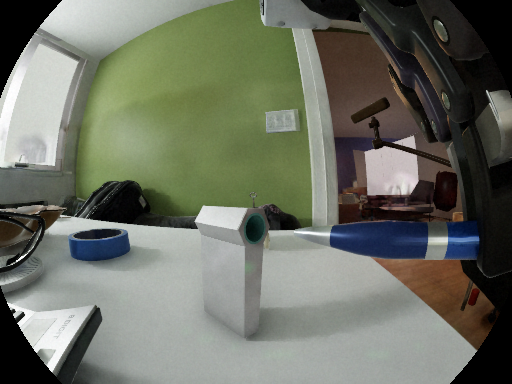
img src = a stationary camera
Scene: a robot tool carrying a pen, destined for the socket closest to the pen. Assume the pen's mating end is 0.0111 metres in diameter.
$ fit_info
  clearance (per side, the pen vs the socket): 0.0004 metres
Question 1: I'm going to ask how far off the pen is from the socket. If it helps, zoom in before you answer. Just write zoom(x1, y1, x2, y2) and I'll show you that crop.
zoom(210, 130, 420, 340)
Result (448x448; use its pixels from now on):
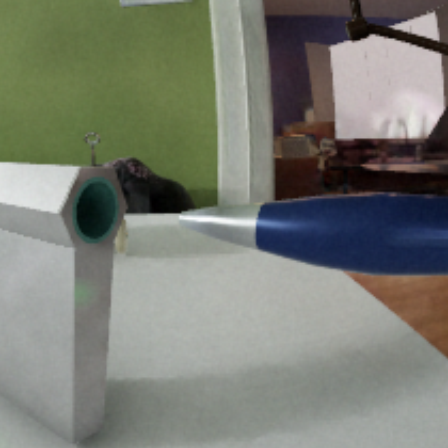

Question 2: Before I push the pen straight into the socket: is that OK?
No. Shift the pen 0.8 mm away from the camera. Then push it straight in.
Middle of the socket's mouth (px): [96, 210]
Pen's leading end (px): [182, 218]
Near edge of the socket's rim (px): [76, 207]
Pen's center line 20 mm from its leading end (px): [294, 228]
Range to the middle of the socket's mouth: 8.3 cm
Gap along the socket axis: 20.8 mm
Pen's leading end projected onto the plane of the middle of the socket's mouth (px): [94, 207]
